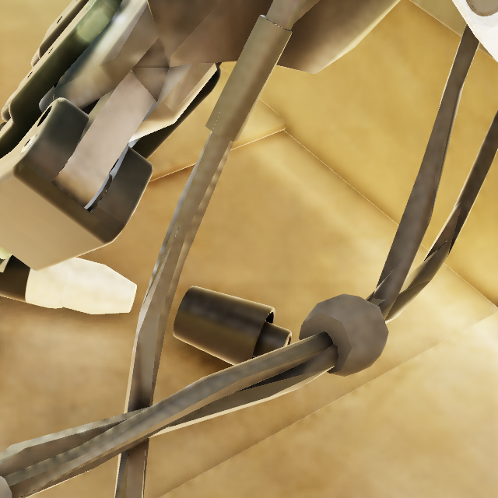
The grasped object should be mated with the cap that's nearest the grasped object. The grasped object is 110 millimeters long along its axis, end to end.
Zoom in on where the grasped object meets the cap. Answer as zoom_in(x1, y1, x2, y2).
zoom_in(0, 220, 260, 480)
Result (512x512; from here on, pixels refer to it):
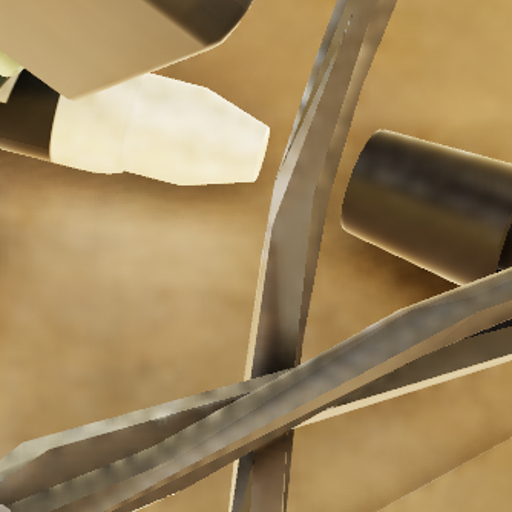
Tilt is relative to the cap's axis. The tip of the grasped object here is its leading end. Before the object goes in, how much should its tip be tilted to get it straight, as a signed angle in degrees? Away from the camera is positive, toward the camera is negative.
-9°
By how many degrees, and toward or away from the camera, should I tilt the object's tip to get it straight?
9 degrees, toward the camera.
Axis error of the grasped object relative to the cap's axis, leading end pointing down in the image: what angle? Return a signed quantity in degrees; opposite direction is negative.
-6
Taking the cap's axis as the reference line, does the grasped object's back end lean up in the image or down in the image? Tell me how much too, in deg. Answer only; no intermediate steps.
Down, 6 degrees
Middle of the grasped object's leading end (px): (261, 154)
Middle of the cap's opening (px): (363, 180)
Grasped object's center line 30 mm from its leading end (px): (59, 101)
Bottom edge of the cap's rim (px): (345, 229)
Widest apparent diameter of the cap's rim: 103 px
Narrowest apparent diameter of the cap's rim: 23 px
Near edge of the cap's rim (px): (352, 175)
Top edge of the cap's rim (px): (382, 131)
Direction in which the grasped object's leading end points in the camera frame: [0.97, 0.25, -0.04]
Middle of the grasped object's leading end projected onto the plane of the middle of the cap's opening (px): (362, 191)
